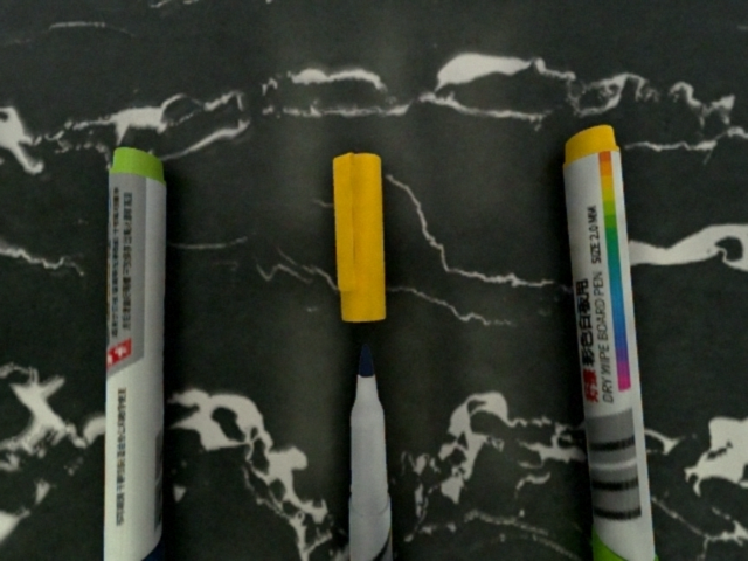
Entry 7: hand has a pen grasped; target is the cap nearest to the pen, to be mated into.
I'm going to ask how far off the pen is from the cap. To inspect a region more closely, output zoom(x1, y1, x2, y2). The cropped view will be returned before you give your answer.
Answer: zoom(250, 250, 460, 460)
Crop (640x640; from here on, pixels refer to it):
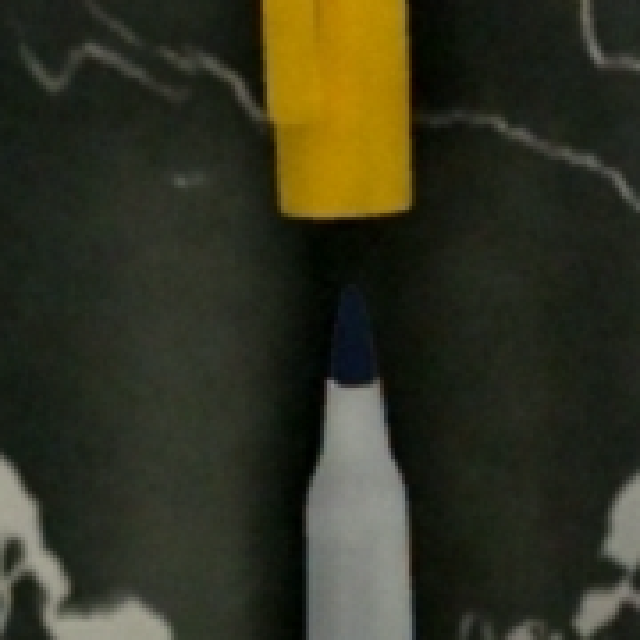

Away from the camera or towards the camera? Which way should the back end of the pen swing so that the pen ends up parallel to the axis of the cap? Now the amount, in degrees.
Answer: 1 degree away

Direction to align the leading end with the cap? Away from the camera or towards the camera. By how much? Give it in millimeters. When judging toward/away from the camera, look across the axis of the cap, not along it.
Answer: Hard to tell from this view: somewhere between 2 mm towards and 9 mm away. A closer look or another angle would help.
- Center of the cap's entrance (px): (346,208)
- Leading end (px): (351,287)
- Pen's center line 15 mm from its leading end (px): (356,474)
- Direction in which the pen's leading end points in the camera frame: [-0.03, -1.00, 0.05]

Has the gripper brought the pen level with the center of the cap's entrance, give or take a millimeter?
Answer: No
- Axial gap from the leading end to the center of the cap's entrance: 6 mm
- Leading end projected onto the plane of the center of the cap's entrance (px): (348,208)
